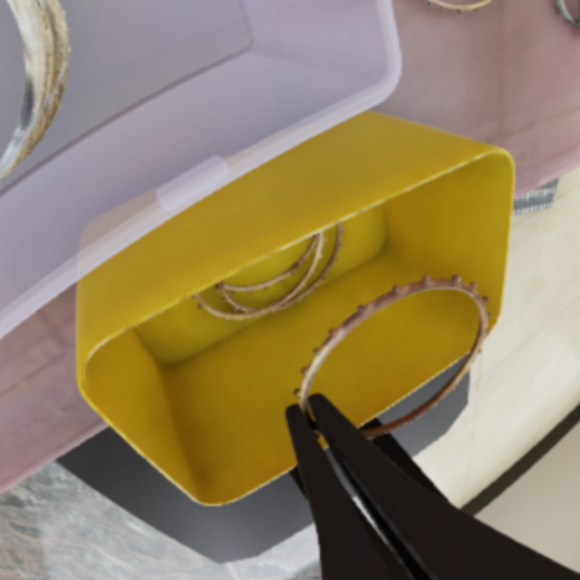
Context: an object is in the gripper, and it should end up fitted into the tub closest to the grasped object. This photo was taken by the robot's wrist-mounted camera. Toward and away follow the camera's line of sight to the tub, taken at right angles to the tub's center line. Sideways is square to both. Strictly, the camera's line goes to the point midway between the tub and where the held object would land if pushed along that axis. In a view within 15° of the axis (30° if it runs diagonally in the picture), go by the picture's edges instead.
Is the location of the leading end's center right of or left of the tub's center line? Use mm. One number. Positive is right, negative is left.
+6.0

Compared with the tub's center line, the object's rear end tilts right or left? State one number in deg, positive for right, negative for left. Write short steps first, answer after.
Leading end at (397, 365)
10 mm back along its center line: (418, 393)
If it were straight, that would be at (422, 390)
The difference has a component of 4.3 px left
At about 4.09 px/mm, that's 4.3 / 4.09 = 1.1 mm
Its rear end leans asin(1.1 / 10) = 6° that way, so its leading end points right
Answer: -6
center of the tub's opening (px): (349, 346)
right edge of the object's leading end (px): (484, 296)
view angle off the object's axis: 58 deg
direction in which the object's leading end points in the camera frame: [-0.46, -0.56, 0.69]
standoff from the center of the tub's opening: 15.0 mm
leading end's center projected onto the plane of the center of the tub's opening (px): (365, 332)
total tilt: 6 deg
